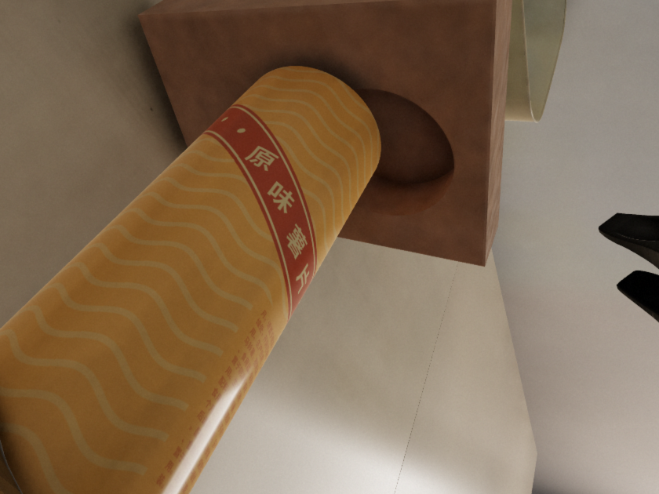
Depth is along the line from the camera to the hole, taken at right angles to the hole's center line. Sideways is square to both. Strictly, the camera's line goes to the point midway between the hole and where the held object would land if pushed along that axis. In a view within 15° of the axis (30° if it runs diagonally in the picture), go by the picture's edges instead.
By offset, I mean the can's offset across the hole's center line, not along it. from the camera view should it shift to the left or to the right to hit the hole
to the right
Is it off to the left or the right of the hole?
left
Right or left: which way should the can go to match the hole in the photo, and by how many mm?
Right, 30 mm
